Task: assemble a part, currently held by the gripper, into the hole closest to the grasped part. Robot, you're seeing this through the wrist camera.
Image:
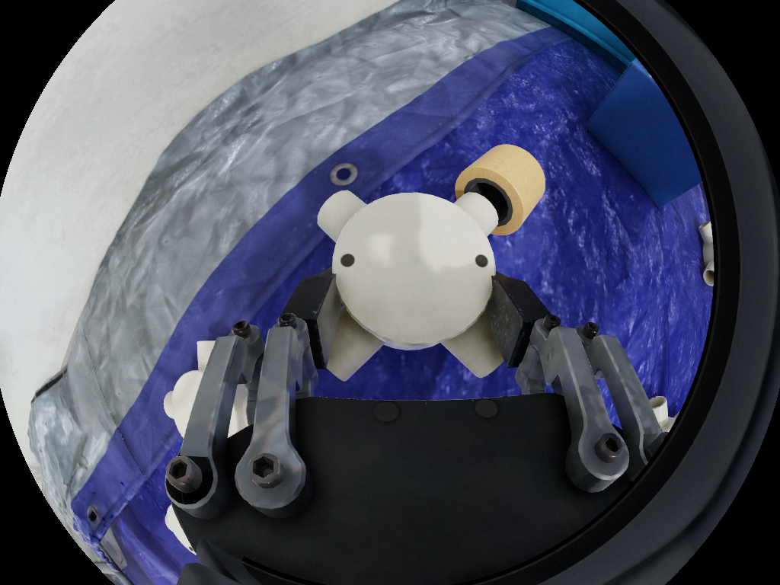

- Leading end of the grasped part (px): (479, 210)
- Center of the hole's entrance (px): (487, 203)
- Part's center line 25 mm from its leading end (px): (451, 238)
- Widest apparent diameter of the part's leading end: 45 px
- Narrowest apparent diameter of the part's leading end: 26 px
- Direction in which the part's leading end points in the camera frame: [0.70, -0.68, 0.20]
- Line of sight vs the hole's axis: 44°
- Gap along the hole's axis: 7.0 mm
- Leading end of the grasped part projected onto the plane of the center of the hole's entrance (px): (486, 204)
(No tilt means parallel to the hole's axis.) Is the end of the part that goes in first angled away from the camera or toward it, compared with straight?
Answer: toward
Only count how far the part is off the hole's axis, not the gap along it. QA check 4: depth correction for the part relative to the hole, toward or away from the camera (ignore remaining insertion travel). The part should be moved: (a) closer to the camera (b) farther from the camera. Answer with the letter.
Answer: a
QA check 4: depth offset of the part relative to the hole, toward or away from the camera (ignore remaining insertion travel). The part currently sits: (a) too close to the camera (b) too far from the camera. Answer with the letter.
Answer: b
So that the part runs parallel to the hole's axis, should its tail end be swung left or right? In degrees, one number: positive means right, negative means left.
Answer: 1
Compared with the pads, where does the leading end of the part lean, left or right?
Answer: Right
